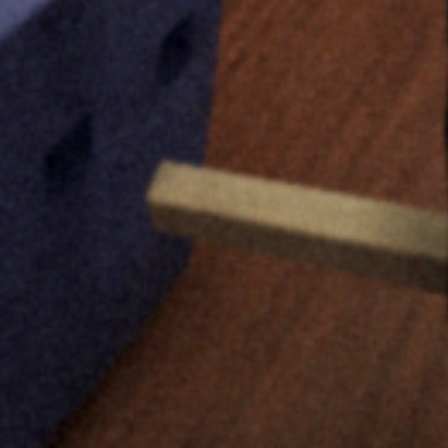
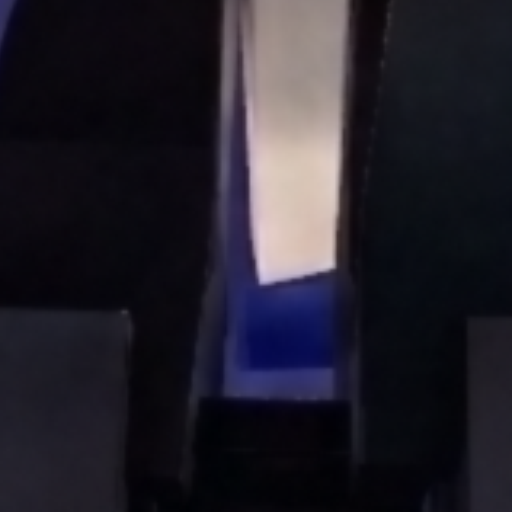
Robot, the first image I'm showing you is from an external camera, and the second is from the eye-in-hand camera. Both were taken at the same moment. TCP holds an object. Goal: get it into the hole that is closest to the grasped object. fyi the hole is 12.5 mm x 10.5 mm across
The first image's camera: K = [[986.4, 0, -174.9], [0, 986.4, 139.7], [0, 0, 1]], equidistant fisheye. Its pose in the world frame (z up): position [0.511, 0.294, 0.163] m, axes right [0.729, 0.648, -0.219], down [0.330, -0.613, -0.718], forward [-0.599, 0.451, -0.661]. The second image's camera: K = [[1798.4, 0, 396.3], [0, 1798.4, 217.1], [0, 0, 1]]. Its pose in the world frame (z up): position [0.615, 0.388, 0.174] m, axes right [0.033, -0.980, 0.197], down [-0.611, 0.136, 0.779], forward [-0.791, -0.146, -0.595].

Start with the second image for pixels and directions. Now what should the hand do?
Swing the object's back end 14 degrees away from the camera, pivoting on its leading end. Turn it 8 degrees clockwise, as seen from its back end. Then slide it straight in.
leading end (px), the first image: (152, 194)
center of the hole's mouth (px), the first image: (69, 160)
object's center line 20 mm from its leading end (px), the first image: (296, 220)
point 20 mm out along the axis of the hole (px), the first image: (202, 214)
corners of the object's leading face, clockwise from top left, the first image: (161, 159), (169, 192), (144, 229), (135, 196)
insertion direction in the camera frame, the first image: [-0.73, -0.33, 0.60]
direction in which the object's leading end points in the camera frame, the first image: [-0.68, -0.12, 0.72]
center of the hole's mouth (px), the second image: (293, 327)
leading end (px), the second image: (292, 254)
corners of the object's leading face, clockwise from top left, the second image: (251, 234), (325, 223), (334, 275), (259, 286)
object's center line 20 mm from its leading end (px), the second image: (290, 168)
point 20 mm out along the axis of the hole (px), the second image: (291, 209)
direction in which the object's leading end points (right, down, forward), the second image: [-0.04, 0.40, 0.91]
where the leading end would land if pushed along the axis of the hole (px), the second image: (294, 327)
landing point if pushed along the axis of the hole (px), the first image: (69, 160)
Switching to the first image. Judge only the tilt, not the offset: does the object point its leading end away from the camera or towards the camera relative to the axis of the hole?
away
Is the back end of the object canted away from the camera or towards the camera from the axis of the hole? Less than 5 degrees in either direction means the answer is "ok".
towards
